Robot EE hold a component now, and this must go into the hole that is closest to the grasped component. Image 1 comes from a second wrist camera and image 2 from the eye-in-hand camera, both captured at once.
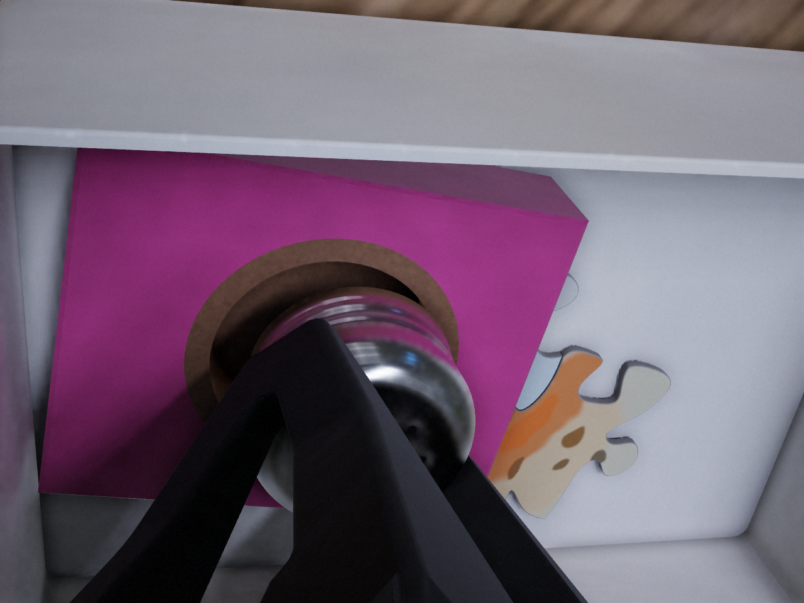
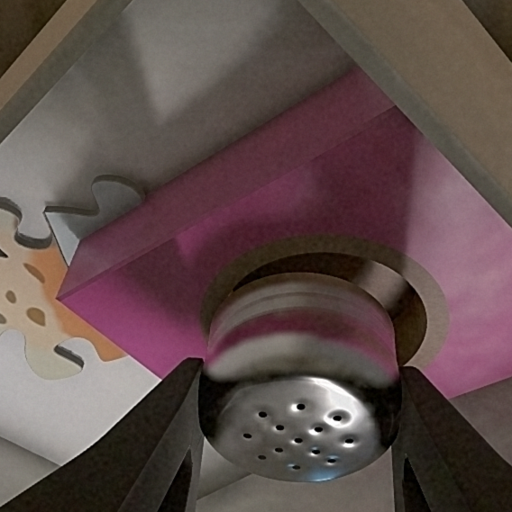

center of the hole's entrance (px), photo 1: (325, 362)
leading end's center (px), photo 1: (350, 373)
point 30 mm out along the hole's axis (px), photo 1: (354, 485)
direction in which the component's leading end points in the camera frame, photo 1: [-0.17, -0.52, 0.83]
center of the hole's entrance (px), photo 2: (323, 328)
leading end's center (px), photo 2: (301, 340)
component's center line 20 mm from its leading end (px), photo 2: (298, 434)
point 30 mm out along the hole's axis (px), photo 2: (322, 481)
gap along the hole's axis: 1 mm
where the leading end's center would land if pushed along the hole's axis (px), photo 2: (302, 334)
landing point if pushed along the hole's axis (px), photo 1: (349, 368)

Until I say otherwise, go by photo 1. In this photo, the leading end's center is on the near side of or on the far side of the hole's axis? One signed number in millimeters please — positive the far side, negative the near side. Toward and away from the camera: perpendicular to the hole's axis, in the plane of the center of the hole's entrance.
2

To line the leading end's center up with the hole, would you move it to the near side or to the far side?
near side

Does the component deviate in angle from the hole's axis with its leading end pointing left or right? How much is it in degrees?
right, 2°

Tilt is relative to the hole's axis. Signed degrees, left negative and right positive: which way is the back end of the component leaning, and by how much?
-2°

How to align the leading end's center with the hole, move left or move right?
left

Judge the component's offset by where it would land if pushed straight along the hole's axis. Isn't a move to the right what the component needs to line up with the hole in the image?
No

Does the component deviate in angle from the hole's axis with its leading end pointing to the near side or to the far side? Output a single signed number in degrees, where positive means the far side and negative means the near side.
-1

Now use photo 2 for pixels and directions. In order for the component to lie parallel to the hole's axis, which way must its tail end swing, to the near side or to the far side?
far side
